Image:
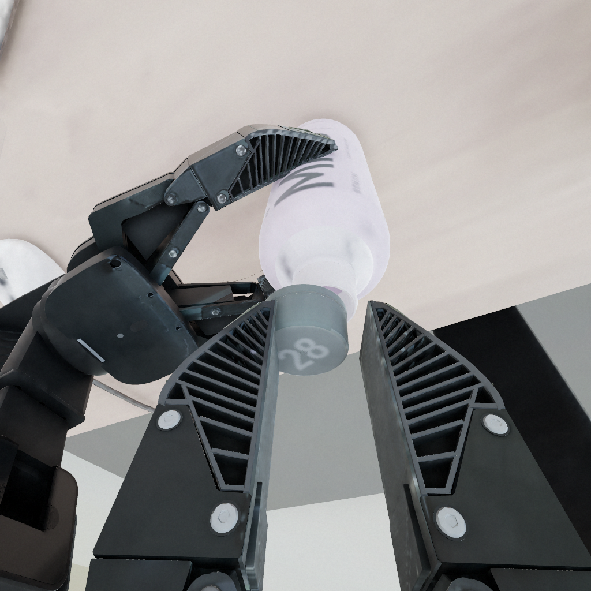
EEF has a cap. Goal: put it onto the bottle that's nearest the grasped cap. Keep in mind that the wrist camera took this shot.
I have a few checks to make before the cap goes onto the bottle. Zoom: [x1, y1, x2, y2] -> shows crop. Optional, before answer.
[210, 210, 380, 380]
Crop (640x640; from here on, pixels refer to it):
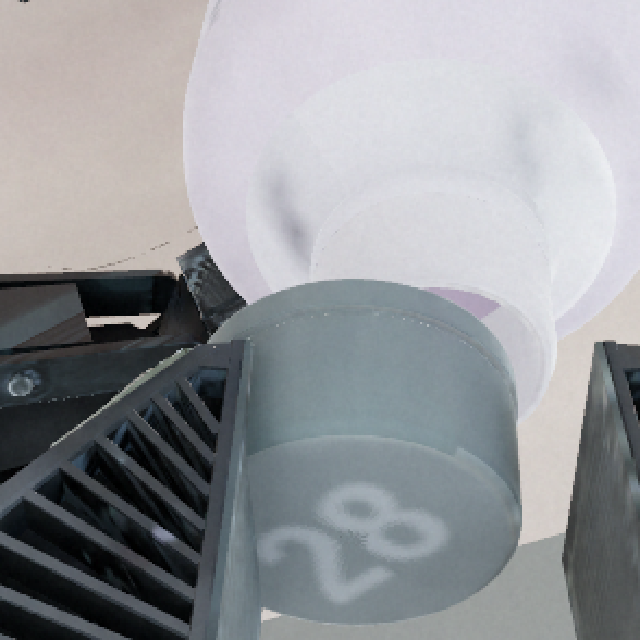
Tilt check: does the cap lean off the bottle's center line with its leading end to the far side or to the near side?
near side
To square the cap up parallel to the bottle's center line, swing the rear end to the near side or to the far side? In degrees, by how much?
4.8° to the near side
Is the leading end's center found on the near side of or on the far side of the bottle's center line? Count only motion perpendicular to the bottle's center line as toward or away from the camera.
near side
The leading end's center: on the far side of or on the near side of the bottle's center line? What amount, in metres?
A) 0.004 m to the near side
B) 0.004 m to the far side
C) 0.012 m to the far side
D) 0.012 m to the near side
A
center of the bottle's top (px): [433, 371]
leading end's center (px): [354, 392]
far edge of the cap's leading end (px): [356, 490]
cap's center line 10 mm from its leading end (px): [353, 474]
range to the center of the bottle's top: 13.1 cm
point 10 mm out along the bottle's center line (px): [434, 441]
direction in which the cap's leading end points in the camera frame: [0.03, -0.71, 0.71]
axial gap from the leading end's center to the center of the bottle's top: 0.008 m
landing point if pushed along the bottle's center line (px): [356, 340]
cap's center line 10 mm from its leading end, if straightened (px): [350, 468]
